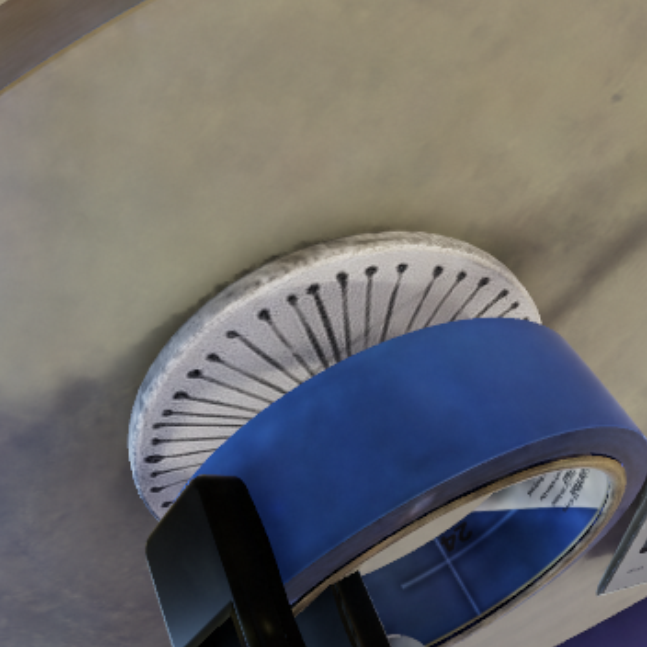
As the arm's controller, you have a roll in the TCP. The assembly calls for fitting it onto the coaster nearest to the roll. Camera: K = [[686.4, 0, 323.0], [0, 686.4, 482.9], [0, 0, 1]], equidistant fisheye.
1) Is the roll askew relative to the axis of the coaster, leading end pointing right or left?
left
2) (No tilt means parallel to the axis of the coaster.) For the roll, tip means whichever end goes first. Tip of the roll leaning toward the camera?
Yes
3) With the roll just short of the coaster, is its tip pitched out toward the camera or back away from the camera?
Out toward the camera
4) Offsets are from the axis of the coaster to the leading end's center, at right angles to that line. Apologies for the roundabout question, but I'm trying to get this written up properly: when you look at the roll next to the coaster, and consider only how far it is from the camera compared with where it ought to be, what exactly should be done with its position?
Move it farther from the camera
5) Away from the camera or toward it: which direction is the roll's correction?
Away from the camera.
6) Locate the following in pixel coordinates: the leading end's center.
(387, 490)
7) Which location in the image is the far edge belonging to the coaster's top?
(397, 525)
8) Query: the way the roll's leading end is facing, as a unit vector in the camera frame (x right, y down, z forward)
[-0.41, -0.78, 0.47]
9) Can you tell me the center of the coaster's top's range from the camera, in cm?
16.2 cm
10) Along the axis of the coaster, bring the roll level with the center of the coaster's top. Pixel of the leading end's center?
(345, 403)
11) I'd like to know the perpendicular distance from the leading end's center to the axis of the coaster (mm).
11 mm
